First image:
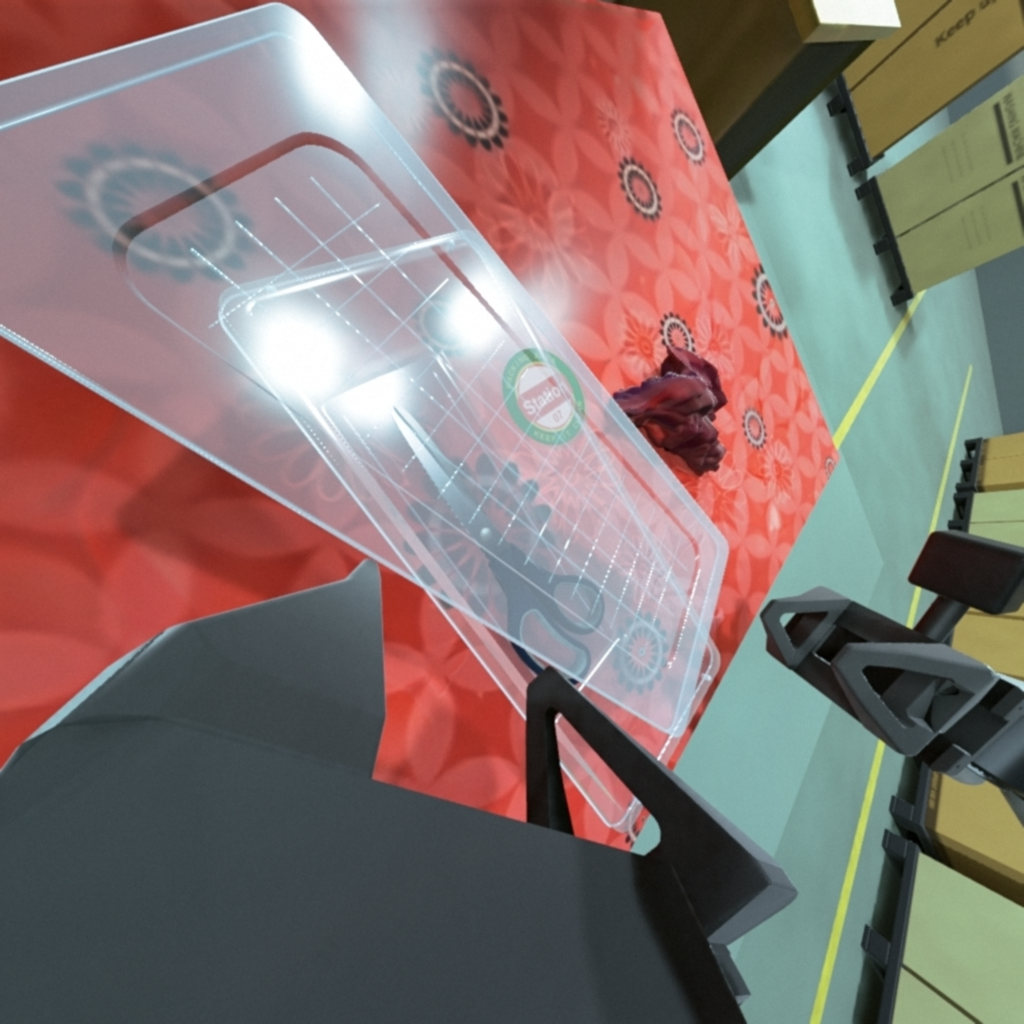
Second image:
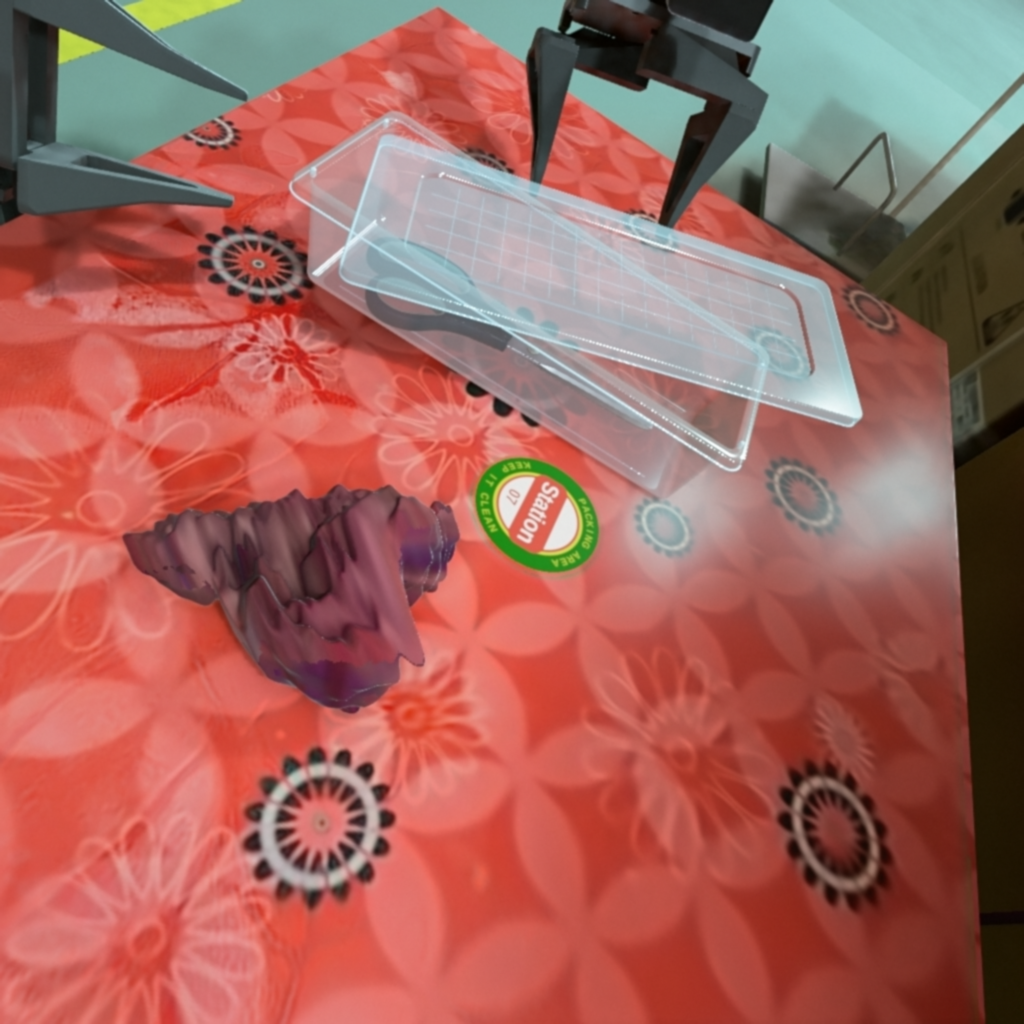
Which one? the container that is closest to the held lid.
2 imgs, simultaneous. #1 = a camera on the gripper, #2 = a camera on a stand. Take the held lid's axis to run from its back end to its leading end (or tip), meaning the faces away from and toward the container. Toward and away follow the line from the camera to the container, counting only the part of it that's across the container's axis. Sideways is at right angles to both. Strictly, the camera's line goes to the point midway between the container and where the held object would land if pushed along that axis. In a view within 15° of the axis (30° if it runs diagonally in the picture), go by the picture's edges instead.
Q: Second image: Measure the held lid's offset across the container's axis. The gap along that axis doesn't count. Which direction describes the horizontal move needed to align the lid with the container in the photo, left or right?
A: Left

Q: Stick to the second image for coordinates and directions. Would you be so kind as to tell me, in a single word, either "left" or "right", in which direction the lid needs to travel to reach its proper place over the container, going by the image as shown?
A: left

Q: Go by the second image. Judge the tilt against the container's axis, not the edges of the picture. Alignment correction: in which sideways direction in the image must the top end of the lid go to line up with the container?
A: Right

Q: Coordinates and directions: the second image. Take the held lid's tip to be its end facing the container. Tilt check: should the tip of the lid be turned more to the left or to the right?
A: left

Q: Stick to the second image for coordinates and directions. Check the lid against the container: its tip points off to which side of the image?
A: Right

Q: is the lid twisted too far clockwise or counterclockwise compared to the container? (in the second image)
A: counterclockwise

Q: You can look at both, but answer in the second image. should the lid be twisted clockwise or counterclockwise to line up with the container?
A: clockwise

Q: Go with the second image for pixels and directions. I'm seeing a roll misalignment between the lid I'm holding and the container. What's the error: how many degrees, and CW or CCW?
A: 20° CCW

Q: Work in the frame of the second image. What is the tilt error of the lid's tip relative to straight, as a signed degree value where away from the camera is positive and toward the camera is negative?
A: +4°

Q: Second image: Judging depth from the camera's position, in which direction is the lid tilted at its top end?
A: Toward the camera's position

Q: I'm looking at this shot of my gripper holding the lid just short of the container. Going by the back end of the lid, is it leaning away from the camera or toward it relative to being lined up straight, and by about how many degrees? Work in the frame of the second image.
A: Toward the camera, 4°
